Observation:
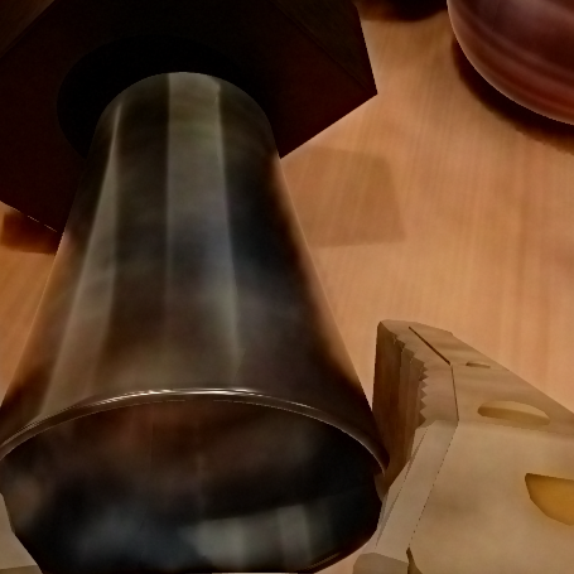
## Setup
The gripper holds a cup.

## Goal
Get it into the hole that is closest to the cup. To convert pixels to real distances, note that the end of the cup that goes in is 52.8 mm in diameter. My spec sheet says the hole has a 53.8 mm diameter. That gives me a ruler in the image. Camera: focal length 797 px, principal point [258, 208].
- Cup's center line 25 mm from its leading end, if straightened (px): [184, 210]
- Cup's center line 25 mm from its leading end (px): [184, 203]
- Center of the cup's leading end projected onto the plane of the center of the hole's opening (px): [184, 130]
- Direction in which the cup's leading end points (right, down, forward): [-0.06, -0.68, 0.73]
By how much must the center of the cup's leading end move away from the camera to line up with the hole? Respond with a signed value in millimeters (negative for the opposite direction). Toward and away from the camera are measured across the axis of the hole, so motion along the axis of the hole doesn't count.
-5
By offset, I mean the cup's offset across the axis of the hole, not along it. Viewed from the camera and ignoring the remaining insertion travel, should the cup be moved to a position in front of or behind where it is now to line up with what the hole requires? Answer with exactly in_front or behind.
in_front
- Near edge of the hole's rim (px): [158, 34]
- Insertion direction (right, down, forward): [-0.06, -0.75, 0.65]
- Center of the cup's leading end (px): [184, 141]
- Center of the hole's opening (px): [158, 116]
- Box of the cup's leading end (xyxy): [97, 68, 269, 205]
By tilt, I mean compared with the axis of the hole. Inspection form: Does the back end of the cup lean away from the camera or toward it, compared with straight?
The back end leans 6° toward the camera.
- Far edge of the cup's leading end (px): [182, 205]
